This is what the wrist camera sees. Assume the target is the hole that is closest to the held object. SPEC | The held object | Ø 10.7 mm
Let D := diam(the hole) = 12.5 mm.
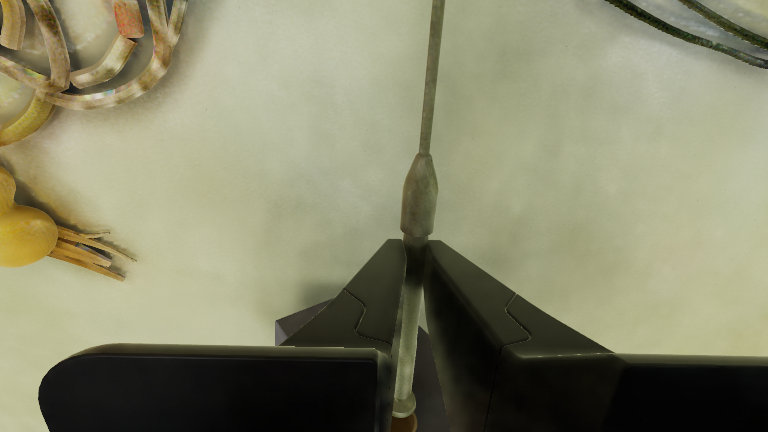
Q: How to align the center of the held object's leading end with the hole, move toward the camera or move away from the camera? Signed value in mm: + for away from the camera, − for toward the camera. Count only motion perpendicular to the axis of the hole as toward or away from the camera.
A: -4.5
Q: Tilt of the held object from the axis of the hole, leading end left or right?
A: Right
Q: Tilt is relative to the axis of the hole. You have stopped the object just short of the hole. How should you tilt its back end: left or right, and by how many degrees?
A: Right, 5°
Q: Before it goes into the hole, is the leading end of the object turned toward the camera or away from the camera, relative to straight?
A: away
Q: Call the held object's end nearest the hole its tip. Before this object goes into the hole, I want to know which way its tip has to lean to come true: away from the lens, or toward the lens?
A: Toward the lens
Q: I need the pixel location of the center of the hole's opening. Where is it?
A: [395, 420]
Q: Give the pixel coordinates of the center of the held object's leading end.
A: [399, 406]
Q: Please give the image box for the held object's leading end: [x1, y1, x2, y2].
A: [384, 392, 414, 420]
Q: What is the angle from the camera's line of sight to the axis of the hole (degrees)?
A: 35°
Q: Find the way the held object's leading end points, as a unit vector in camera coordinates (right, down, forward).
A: [-0.04, 0.86, 0.51]
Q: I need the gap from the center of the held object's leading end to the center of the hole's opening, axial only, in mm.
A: 1.2 mm
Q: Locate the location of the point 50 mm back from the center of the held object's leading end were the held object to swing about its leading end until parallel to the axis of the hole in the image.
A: [426, 289]
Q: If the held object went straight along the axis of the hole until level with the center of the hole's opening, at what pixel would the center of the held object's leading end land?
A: [398, 408]
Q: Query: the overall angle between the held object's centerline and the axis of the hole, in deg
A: 5°
